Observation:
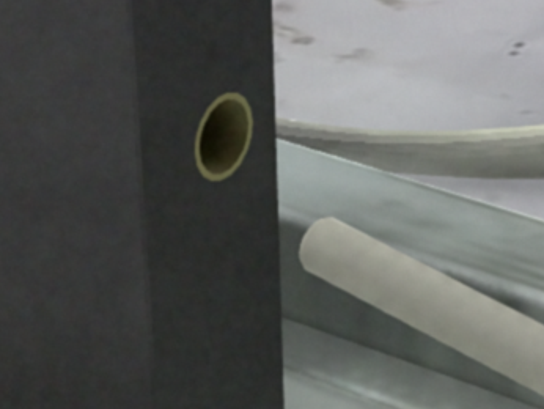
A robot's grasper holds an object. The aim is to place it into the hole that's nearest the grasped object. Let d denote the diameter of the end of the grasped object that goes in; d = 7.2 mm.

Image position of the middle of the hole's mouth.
(224, 136)
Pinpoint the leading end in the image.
(316, 242)
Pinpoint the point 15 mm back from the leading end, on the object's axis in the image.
(412, 292)
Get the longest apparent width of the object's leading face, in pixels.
59
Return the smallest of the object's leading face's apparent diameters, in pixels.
31
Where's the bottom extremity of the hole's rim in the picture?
(212, 173)
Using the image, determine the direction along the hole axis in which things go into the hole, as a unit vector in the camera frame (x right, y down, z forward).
[-0.82, -0.28, 0.51]
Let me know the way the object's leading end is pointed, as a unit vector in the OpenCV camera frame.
[-0.77, -0.40, 0.49]
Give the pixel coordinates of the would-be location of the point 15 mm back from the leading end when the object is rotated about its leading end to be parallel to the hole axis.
(418, 276)
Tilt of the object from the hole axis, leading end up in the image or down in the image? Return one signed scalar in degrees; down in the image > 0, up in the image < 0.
-8
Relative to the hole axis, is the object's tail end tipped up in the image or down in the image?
down
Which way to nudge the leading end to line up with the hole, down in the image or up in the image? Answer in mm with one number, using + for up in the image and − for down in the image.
+8.8
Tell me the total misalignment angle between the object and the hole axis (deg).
8
